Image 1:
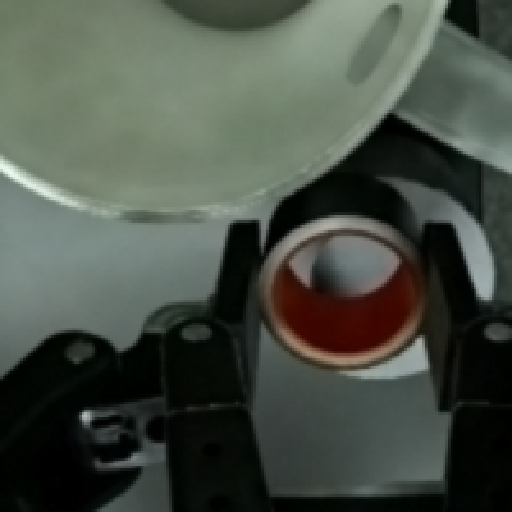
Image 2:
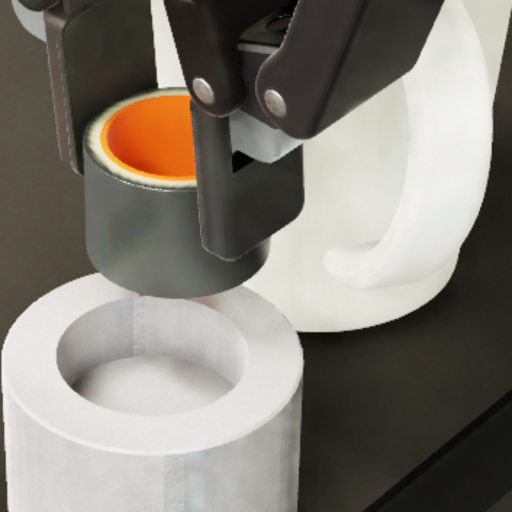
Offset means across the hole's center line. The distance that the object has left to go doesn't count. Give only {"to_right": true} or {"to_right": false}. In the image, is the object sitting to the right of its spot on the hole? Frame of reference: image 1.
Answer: {"to_right": false}

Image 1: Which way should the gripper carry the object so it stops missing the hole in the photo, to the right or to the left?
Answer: It should carry it to the right.

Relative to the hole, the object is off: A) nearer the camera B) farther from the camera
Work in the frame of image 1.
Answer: A

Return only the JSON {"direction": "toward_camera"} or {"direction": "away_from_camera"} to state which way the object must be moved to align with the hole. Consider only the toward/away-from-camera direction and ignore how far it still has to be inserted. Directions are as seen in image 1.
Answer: {"direction": "away_from_camera"}
